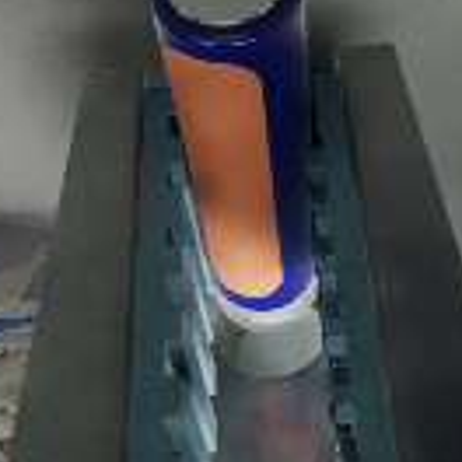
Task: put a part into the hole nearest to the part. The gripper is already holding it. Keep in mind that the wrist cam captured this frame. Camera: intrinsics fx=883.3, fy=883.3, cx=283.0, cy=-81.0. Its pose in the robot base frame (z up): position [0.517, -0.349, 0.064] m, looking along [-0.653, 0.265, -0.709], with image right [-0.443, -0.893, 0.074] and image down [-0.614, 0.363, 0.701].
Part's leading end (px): (267, 286)
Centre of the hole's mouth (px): (271, 304)
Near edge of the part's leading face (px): (284, 334)
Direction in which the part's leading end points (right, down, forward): [0.05, 0.74, 0.67]
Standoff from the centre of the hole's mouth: 0 mm
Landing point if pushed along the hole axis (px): (268, 288)
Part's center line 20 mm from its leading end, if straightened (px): (234, 190)
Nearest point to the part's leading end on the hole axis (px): (270, 302)
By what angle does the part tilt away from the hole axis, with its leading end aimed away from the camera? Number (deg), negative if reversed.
-1.3
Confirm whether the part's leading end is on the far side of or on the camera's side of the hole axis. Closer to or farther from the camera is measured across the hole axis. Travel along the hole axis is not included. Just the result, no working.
Far side
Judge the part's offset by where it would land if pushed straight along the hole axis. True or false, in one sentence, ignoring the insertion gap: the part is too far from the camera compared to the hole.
True, it is too far from the camera.
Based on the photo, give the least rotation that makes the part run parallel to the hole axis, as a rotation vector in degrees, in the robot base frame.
[-1, -3, 5]
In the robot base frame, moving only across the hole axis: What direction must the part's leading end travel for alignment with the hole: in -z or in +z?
+z
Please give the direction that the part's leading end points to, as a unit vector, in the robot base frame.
[-0.91, 0.40, 0.05]
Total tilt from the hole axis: 5.4 degrees
